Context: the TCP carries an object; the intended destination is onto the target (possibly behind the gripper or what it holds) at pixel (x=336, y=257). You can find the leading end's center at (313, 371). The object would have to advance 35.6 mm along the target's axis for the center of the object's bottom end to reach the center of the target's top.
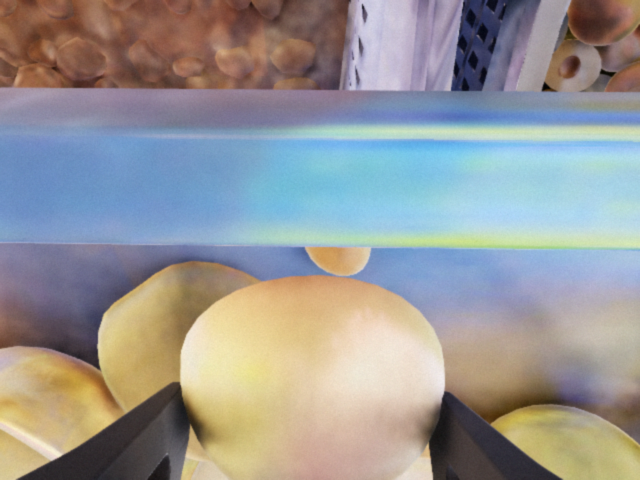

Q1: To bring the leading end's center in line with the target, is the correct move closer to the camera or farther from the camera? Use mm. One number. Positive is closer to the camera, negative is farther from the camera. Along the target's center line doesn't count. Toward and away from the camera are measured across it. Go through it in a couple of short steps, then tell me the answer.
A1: Leading end at (313, 371), target at (336, 257)
Gap along the axis ≈ 35.6 mm
Pushed straight on, it lands at (316, 267)
Its miss has a component of 10.1 px farther from the camera
Scale that way ≈ 2.93 px/mm
Offset = 10.1 / 2.93 = 3.4 mm
Answer: 3.4
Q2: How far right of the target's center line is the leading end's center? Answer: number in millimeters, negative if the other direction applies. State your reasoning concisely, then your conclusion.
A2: Leading end at (313, 371), target at (336, 257)
Gap along the axis ≈ 35.6 mm
Pushed straight on, it lands at (316, 267)
Its miss has a component of 19.8 px left
Scale that way ≈ 3.73 px/mm
Offset = 19.8 / 3.73 = 5.3 mm
Answer: -5.3
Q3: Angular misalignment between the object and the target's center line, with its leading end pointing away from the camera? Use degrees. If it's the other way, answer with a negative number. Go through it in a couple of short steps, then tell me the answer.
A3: If it were straight, the object would be seen about 50° from end-on
It's seen about 52° from end-on
Its tail end leans 52 - 50 = 2° farther from the camera, so its leading end points closer to the camera
Answer: -2
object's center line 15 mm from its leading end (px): (312, 434)
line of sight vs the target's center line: 38 degrees
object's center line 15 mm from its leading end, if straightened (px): (312, 433)
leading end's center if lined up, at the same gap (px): (338, 360)
